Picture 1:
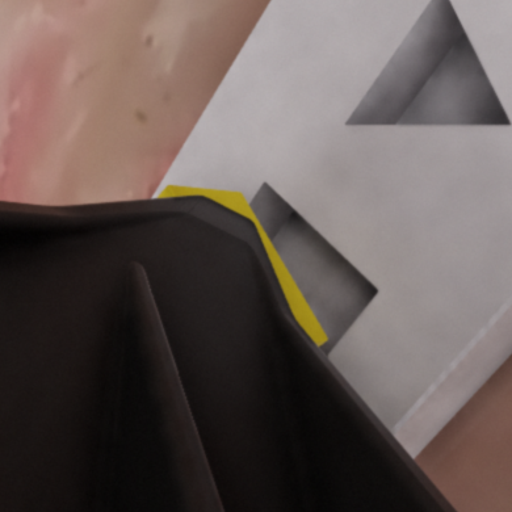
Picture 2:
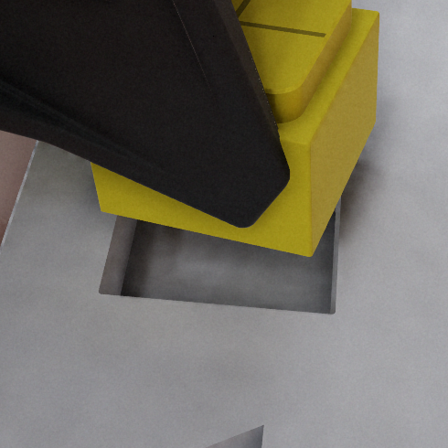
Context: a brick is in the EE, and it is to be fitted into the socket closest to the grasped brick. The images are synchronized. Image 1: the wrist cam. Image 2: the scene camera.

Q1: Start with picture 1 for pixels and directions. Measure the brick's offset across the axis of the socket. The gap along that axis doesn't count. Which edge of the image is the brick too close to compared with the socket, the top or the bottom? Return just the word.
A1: bottom
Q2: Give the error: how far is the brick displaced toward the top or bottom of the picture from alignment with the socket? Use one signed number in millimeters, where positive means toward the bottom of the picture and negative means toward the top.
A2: +2.6 mm
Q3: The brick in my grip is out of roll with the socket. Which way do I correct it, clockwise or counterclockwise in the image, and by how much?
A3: Counterclockwise, by 15°.
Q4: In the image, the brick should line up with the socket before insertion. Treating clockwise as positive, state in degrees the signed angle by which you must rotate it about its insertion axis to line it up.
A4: -15°
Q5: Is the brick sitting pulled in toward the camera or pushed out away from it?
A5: Pushed out away from the camera, 4.2 mm.
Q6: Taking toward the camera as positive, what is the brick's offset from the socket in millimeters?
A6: -4.2 mm
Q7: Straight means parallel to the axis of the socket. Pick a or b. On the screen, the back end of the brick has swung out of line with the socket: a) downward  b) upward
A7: a
